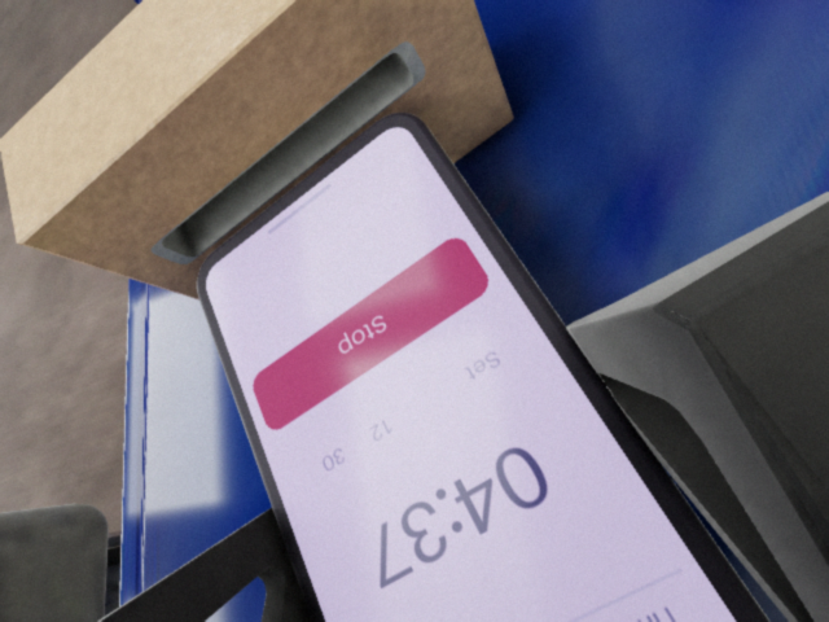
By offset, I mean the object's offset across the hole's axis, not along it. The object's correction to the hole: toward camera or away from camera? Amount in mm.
Toward camera, 6 mm.
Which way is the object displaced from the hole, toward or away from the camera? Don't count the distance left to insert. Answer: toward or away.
away
